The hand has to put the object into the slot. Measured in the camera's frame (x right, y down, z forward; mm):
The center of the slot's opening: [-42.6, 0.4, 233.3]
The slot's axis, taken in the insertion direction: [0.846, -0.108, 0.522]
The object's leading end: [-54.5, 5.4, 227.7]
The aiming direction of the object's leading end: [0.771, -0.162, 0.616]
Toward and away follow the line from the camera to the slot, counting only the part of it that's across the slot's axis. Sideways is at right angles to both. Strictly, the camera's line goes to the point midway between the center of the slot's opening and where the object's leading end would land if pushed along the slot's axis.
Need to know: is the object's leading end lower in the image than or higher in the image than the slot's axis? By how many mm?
3.5 mm lower

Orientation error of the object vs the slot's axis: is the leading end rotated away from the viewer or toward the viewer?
Away

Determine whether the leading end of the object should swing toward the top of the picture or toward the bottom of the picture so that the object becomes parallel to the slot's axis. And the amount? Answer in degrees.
3 deg down

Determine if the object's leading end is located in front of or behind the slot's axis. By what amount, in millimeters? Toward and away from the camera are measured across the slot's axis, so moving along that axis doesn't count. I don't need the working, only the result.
1.7 mm behind
